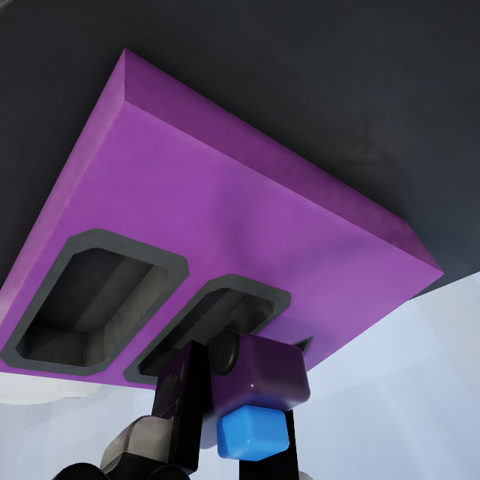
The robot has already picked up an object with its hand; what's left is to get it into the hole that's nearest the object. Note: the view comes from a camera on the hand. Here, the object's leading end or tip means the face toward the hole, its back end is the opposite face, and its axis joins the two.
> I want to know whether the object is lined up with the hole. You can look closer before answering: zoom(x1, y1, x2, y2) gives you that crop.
zoom(70, 190, 360, 480)
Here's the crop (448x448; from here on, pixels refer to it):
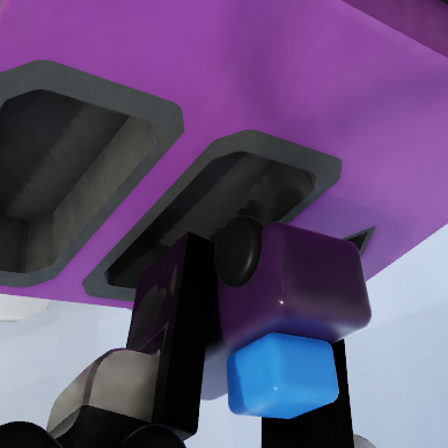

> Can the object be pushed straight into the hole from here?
No. Swing the object's back end 6 degrees right and 3 degrees closer to the camera, pivoting on its leading end. Move the object 5.7 mm left. Then push it straight in.

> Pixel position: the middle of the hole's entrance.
[206, 232]

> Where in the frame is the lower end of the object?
[236, 264]

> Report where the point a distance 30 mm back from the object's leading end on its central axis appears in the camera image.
[245, 407]

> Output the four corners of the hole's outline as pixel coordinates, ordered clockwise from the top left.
[225, 145], [328, 177], [192, 296], [93, 283]

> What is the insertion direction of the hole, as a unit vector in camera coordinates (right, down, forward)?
[-0.20, -0.70, 0.69]

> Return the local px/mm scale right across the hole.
4.2

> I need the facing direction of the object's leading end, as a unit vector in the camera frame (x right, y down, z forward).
[-0.09, -0.75, 0.65]

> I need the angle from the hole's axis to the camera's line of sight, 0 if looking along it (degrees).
59 degrees

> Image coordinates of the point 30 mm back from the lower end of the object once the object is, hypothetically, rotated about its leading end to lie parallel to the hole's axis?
[262, 402]

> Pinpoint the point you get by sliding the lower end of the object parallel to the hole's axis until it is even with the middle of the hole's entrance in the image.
[229, 228]
